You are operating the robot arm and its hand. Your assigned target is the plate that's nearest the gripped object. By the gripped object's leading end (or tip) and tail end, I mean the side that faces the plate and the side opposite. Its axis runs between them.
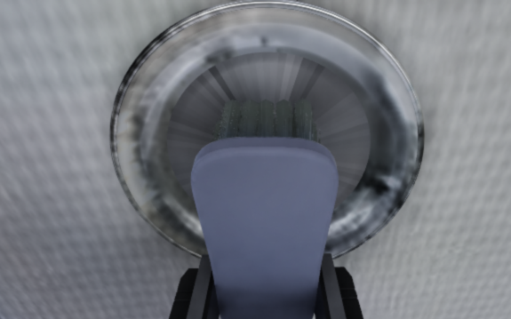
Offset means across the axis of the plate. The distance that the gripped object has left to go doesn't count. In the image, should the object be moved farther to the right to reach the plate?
Yes

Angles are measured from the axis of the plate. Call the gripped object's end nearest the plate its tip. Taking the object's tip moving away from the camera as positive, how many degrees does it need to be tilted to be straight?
9°
